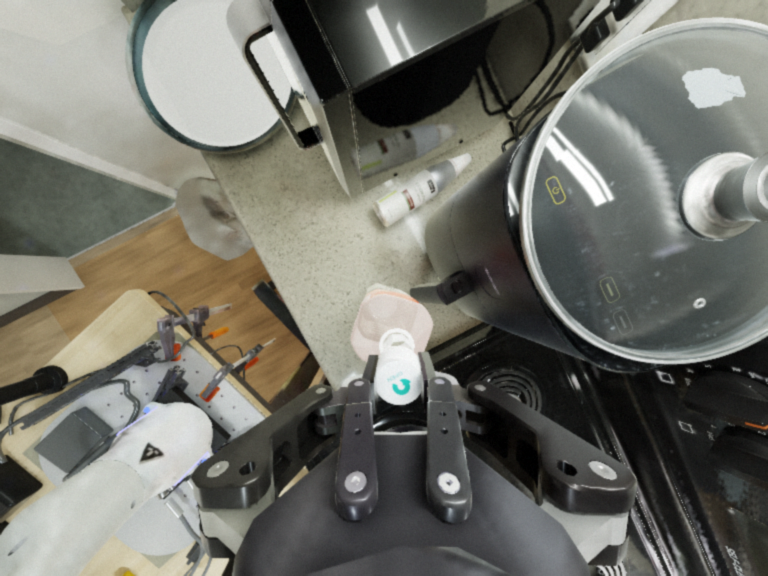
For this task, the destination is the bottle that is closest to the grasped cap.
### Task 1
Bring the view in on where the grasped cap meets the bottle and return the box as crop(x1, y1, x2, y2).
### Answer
crop(340, 320, 440, 420)
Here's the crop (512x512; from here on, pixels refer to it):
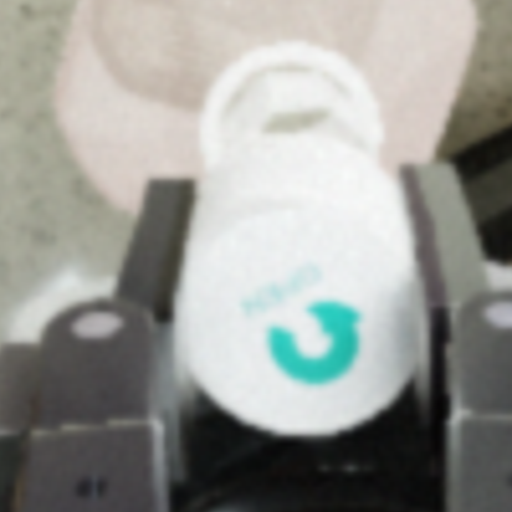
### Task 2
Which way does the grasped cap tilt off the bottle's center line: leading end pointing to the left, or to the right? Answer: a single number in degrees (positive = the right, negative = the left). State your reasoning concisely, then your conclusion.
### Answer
Leading end at (299,243)
20 mm back along its center line: (302,307)
If it were straight, that would be at (317,313)
The difference has a component of 13.3 px to the left
At about 8.35 px/mm, that's 13.3 / 8.35 = 1.6 mm
Its back end leans asin(1.6 / 20) = 5° that way, so its leading end points to the right
Answer: 5
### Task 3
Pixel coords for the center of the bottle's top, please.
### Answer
(305,172)
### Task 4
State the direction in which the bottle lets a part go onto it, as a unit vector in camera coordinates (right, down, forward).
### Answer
[-0.04, -0.07, 1.00]
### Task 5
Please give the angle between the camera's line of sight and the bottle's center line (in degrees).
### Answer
21°
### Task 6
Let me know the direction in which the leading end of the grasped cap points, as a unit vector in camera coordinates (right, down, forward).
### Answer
[0.05, -0.04, 1.00]
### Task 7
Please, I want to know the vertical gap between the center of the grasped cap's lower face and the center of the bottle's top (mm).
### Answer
29.0 mm
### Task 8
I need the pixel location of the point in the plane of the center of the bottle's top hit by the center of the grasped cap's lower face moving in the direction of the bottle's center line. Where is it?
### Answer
(280,168)
